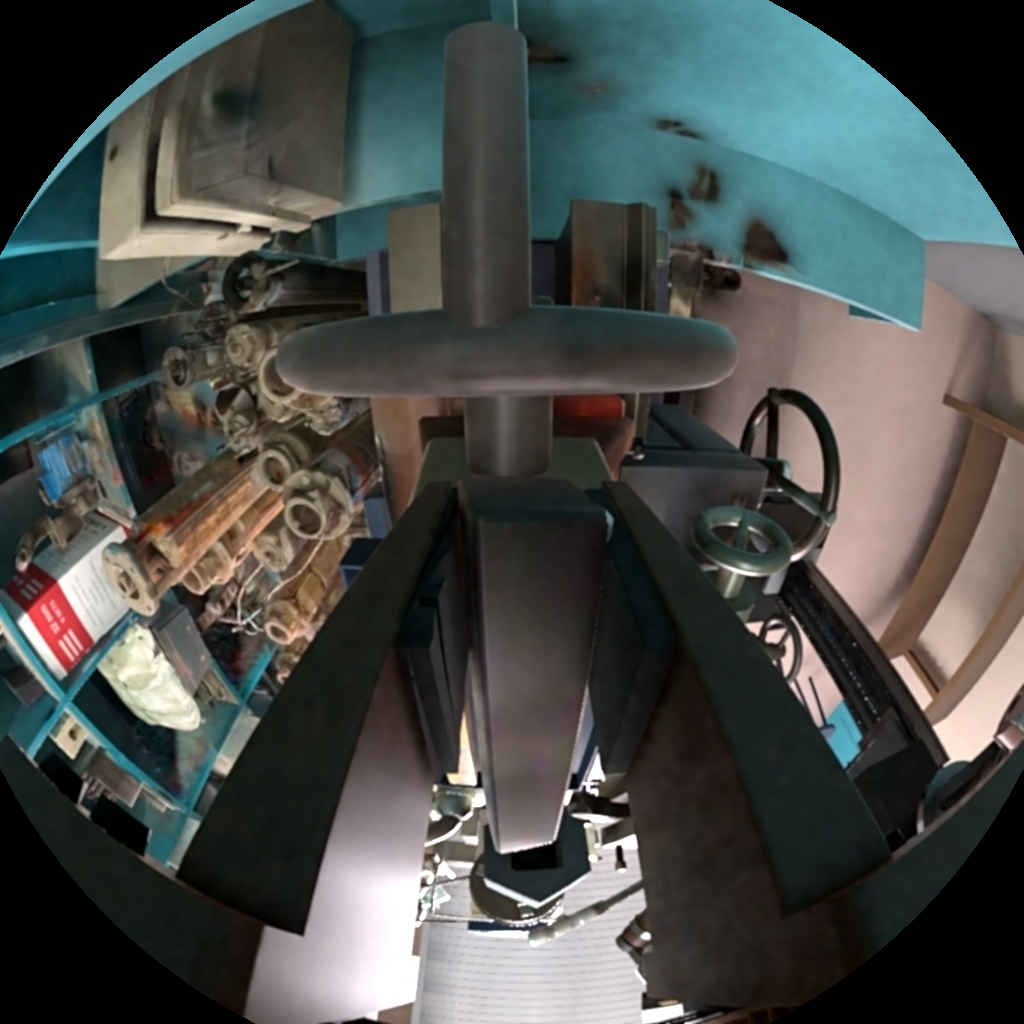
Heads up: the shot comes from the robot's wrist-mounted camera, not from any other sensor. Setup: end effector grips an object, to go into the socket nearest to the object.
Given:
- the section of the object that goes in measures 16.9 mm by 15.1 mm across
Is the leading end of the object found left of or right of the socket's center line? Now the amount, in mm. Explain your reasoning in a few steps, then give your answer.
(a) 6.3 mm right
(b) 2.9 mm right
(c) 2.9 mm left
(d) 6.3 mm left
Leading end at (520, 827), socket at (536, 849)
Gap along the axis ≈ 33.7 mm
Pushed straight in, it lands at (518, 849)
Its miss has a component of 17.9 px left
Scale that way ≈ 2.86 px/mm
Offset = 17.9 / 2.86 = 6.3 mm
Final answer: d

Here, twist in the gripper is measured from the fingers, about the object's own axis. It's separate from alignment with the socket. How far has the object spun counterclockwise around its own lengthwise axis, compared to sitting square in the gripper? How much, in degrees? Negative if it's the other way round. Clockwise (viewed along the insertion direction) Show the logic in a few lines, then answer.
Across its leading end, its midline runs from (491, 832) to (548, 820)
Square in the fingers, that would run from (490, 826) to (550, 826)
So it's rolled about 14° counterclockwise
Final answer: 14

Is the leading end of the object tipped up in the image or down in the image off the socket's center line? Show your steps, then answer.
Leading end at (520, 827)
50 mm back along its center line: (525, 730)
If it were straight, that would be at (525, 758)
The difference has a component of 28.5 px up in the image
At about 4.5 px/mm, that's 28.5 / 4.5 = 6.3 mm
Its tail end leans asin(6.3 / 50) = 7° that way, so its leading end points down in the image
Final answer: Down

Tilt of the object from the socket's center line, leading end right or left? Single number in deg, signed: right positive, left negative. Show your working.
Leading end at (520, 827)
50 mm back along its center line: (525, 730)
If it were straight, that would be at (525, 758)
The difference has a component of 1.0 px right
At about 5.37 px/mm, that's 1.0 / 5.37 = 0.2 mm
Its tail end leans asin(0.2 / 50) = 0° that way
Final answer: 0

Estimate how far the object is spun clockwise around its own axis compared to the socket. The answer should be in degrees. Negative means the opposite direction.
-11

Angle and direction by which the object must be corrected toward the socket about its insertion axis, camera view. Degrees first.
11° clockwise
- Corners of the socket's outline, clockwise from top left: (509, 831), (559, 828), (564, 867), (511, 871)
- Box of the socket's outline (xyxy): [509, 828, 564, 871]
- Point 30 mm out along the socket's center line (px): (541, 829)
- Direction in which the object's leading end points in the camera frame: [-0.01, 0.93, 0.37]
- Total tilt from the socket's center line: 7°
